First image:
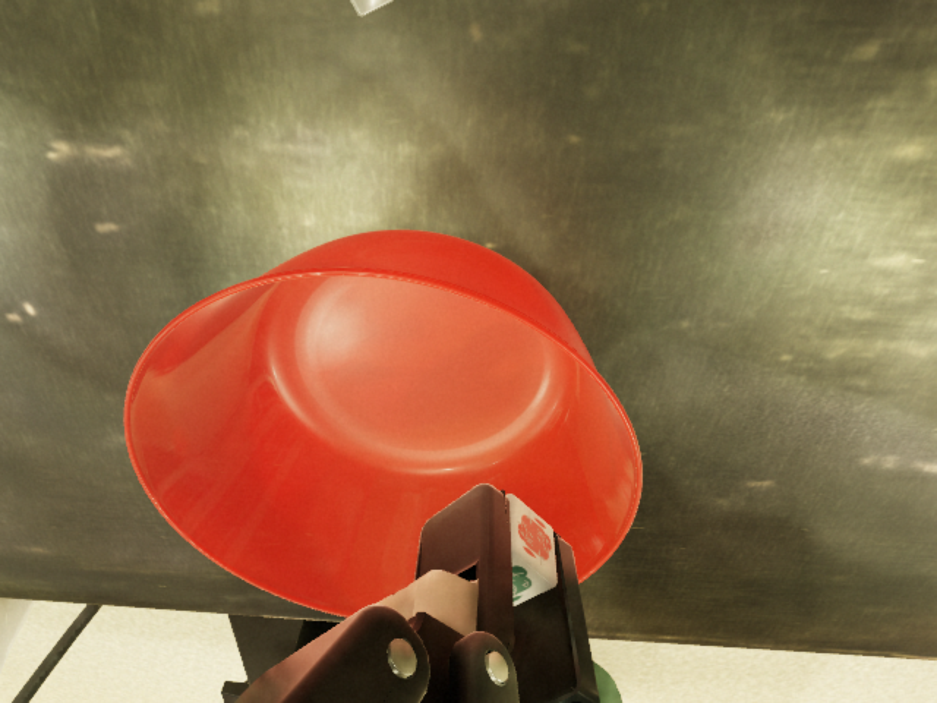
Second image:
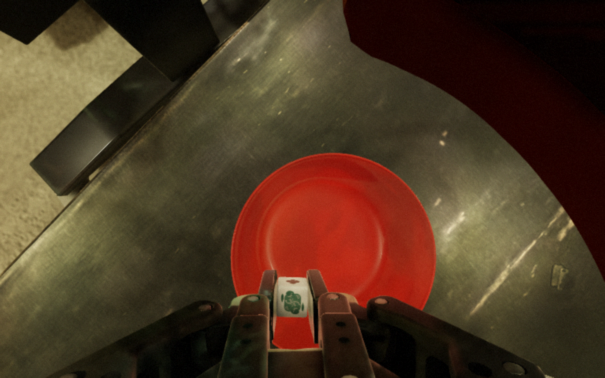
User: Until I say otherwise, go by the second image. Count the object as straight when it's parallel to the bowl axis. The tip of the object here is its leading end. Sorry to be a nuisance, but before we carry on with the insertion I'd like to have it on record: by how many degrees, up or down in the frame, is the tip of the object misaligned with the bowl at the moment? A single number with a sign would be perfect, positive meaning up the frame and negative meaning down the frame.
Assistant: +4°
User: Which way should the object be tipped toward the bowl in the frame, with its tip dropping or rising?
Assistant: dropping
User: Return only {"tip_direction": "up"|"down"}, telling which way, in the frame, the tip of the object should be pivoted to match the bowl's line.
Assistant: {"tip_direction": "down"}
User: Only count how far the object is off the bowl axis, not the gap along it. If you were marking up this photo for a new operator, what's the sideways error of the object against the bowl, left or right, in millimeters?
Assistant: Left, 24 mm
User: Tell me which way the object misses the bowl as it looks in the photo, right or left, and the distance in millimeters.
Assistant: Left, 24 millimeters
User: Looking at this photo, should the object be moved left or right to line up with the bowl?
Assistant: It should be moved right.
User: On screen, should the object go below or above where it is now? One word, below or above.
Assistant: above
